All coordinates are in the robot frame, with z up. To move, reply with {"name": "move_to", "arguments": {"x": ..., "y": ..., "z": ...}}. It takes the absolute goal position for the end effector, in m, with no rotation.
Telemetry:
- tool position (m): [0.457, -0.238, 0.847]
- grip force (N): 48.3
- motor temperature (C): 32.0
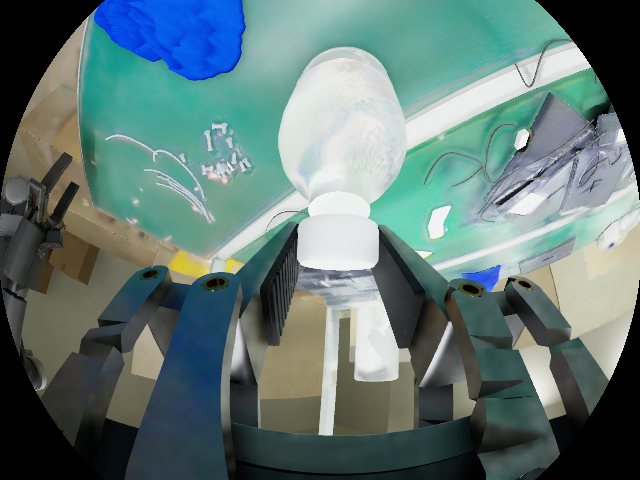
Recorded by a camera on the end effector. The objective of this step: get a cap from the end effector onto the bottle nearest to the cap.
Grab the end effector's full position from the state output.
[0.457, -0.238, 0.847]
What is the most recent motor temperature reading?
32.0 C
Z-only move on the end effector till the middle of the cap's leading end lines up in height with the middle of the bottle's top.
{"name": "move_to", "arguments": {"x": 0.457, "y": -0.238, "z": 0.836}}
